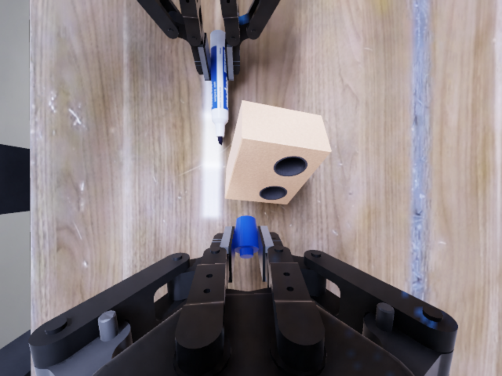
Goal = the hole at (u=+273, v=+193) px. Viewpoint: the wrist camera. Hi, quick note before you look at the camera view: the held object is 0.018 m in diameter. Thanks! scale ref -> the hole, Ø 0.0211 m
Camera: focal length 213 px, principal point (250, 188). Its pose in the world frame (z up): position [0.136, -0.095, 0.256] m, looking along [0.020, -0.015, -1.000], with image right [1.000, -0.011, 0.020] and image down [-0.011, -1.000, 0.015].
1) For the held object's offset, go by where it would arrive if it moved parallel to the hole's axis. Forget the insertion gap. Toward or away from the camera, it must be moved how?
Away from the camera
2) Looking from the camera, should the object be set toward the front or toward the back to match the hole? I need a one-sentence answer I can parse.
It should be set toward the back.
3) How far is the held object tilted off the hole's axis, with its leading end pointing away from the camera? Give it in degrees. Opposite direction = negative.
+4
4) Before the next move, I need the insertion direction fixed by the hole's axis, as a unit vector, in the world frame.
[0.00, 0.84, -0.54]
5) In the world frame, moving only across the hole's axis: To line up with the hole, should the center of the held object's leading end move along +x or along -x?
+x
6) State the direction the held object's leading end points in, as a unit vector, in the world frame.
[-0.01, 0.81, -0.59]
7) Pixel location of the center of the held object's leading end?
(246, 220)
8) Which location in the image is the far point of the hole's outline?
(272, 199)
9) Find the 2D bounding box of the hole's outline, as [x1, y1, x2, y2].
[260, 186, 285, 199]
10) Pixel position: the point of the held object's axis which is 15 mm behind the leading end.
(246, 238)
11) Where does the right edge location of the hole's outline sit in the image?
(285, 192)
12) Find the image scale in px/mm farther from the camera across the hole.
0.6
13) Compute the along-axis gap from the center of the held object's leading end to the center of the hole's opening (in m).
0.026
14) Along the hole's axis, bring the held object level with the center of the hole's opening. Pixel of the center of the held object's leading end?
(245, 191)
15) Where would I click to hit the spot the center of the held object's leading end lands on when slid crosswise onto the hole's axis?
(275, 221)
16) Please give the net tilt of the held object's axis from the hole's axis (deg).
4
